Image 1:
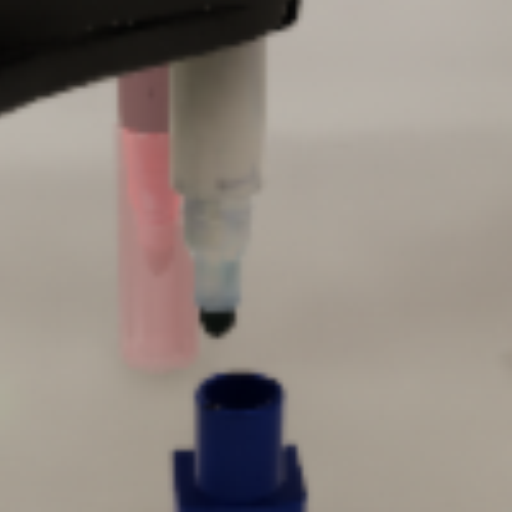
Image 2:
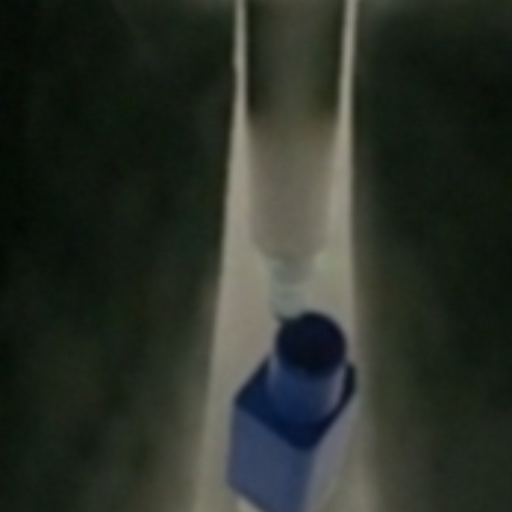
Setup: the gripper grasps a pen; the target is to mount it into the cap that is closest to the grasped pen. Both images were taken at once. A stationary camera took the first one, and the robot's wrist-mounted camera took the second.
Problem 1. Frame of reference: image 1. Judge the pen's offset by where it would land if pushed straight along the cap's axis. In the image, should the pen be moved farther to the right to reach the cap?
Yes

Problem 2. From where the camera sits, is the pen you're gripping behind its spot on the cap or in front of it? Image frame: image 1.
Behind

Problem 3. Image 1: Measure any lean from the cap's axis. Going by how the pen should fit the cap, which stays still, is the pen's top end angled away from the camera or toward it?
The top end is angled 5 degrees away from the camera.

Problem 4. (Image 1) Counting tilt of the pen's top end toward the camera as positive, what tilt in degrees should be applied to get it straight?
5°
